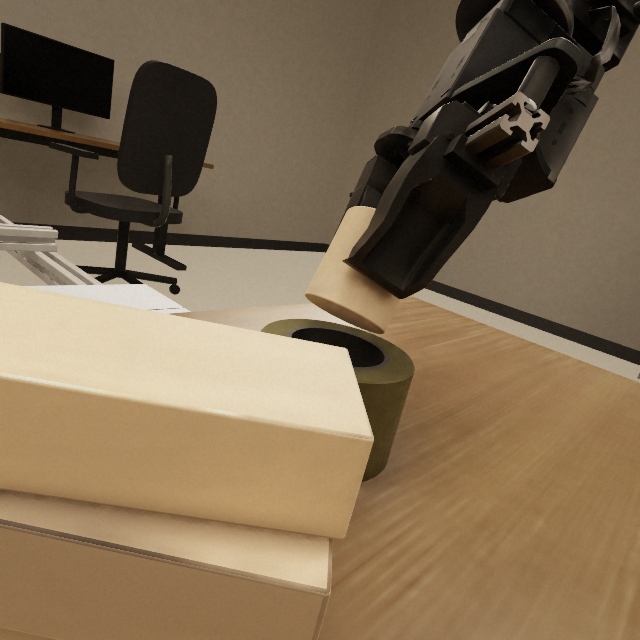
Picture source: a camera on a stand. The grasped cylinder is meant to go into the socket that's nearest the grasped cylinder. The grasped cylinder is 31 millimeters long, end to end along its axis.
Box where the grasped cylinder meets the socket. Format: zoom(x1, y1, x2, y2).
zoom(250, 210, 450, 410)
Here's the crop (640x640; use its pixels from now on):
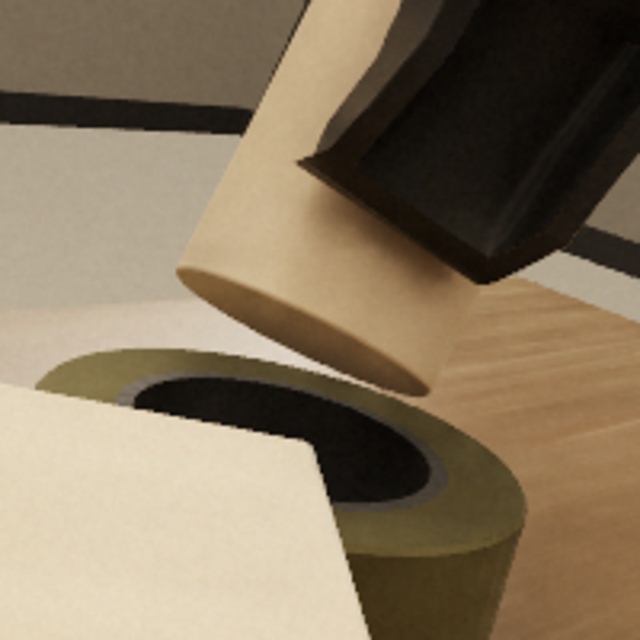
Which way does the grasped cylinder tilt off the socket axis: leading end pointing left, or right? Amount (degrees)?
left, 12°
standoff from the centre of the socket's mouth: 12.0 mm
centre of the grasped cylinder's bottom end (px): (300, 335)
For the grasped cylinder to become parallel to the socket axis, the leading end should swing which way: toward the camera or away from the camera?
away
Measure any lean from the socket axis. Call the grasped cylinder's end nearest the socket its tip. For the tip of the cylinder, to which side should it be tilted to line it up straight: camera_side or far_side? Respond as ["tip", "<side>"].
["tip", "far_side"]
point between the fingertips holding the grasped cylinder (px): (340, 267)
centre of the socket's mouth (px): (281, 434)
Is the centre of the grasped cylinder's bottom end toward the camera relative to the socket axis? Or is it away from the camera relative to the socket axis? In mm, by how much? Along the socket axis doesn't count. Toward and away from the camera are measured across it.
toward, 4.1 mm
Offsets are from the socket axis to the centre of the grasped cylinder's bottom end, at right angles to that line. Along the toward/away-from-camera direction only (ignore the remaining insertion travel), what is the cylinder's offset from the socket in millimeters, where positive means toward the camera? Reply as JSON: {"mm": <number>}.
{"mm": 4.1}
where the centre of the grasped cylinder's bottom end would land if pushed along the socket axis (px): (273, 446)
